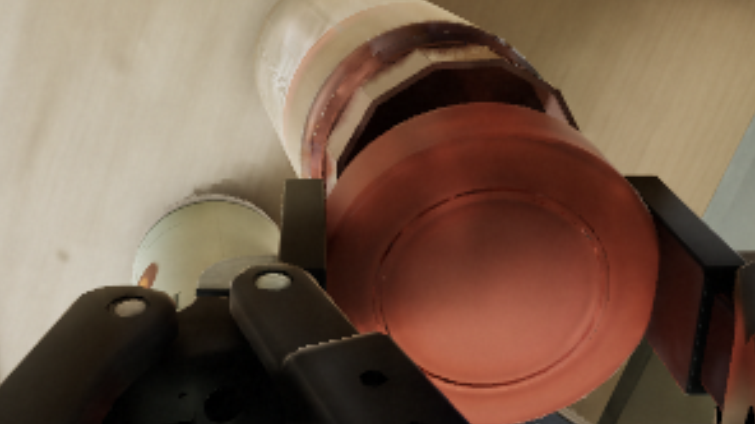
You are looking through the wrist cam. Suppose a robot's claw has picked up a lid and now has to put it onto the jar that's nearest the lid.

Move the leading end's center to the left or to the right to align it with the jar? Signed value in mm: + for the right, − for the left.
1.8
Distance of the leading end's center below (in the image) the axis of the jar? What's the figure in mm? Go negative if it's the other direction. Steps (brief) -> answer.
Leading end at (471, 249), jar at (463, 185)
Gap along the axis ≈ 10.9 mm
Pushed straight on, it lands at (451, 224)
Its miss has a component of 38.0 px toward the bottom of the picture
Scale that way ≈ 4.98 px/mm
Offset = 38.0 / 4.98 = 7.6 mm
So: 7.6
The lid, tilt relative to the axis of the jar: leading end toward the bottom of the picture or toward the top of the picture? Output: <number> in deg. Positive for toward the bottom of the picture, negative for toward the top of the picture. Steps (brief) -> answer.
Leading end at (471, 249)
10 mm back along its center line: (483, 279)
If it were straight, that would be at (492, 274)
The difference has a component of 4.4 px toward the bottom of the picture
At about 5.47 px/mm, that's 4.4 / 5.47 = 0.8 mm
Its rear end leans asin(0.8 / 10) = 5° that way, so its leading end points toward the top of the picture
So: -5
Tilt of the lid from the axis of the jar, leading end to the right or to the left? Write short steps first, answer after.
Leading end at (471, 249)
10 mm back along its center line: (483, 279)
If it were straight, that would be at (492, 274)
The difference has a component of 8.1 px to the left
At about 5.81 px/mm, that's 8.1 / 5.81 = 1.4 mm
Its rear end leans asin(1.4 / 10) = 8° that way, so its leading end points to the right
So: Right
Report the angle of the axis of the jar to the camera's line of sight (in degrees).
29 deg
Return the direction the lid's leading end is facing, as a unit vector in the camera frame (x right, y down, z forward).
[0.00, -0.38, 0.92]
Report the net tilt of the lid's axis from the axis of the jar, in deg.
9 deg
